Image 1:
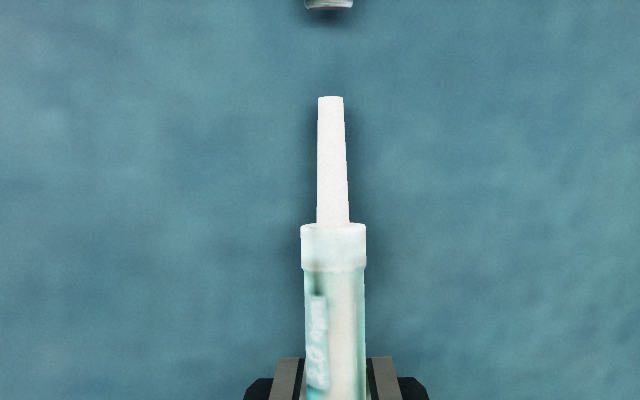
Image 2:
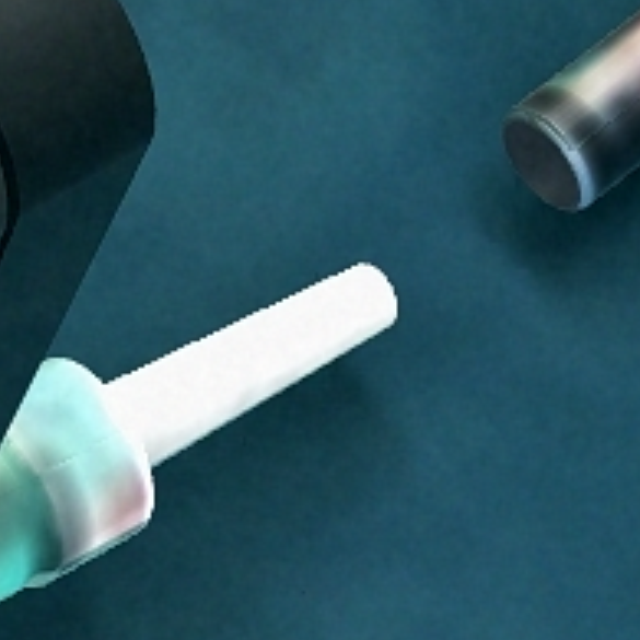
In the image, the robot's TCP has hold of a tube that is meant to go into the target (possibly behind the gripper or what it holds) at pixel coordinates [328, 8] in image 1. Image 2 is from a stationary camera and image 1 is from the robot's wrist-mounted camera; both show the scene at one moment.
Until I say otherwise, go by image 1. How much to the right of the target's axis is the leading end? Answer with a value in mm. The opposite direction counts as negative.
0.2
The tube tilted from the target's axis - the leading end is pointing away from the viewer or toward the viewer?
Away
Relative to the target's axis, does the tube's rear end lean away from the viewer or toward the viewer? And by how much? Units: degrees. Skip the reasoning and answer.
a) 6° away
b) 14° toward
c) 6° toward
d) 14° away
b
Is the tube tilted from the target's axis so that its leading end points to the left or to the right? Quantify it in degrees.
0°
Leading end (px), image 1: [330, 98]
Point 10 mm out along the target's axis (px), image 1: [329, 53]
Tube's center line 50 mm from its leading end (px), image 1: [334, 302]
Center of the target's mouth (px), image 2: [540, 164]
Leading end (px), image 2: [374, 295]
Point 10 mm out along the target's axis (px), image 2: [459, 227]
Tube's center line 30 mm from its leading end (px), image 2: [101, 440]
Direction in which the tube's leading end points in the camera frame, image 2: [0.75, -0.42, 0.52]
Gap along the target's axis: 20.4 mm
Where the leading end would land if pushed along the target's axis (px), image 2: [542, 164]
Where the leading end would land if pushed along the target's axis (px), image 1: [329, 8]
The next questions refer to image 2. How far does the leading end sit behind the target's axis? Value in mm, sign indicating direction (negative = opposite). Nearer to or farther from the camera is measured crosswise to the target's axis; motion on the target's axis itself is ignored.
-0.3
